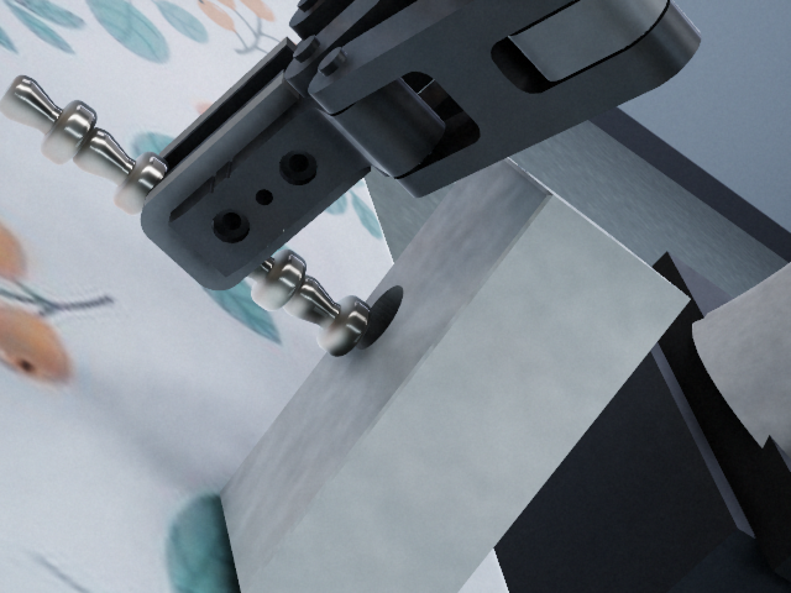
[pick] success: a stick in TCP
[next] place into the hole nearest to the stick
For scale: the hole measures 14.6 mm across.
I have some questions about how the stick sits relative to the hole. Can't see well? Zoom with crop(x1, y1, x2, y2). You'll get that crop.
crop(240, 240, 440, 440)
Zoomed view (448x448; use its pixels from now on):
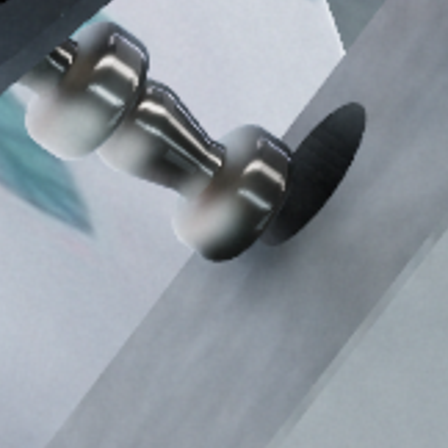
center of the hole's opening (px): (311,174)
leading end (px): (259,211)
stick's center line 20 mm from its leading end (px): (73,81)
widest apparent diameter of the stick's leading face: 138 px
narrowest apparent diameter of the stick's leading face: 43 px
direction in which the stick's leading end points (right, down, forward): [0.77, 0.55, 0.32]
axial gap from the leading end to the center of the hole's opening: 1.4 mm
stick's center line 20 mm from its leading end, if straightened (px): (72,83)
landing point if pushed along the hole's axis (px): (272,220)
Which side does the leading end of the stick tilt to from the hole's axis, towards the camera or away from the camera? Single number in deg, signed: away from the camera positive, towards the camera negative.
-0.5
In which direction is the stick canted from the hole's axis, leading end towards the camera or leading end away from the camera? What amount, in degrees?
towards, 0.5°
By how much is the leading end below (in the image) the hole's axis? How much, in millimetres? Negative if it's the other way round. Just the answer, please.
5.1
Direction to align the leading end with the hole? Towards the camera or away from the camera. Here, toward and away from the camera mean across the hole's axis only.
towards
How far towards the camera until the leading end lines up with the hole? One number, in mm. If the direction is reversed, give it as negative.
1.6
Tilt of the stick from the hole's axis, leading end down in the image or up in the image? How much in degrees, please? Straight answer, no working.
down, 0.6°
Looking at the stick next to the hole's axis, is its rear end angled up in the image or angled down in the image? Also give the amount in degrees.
up, 0.6°
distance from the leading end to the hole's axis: 5.4 mm
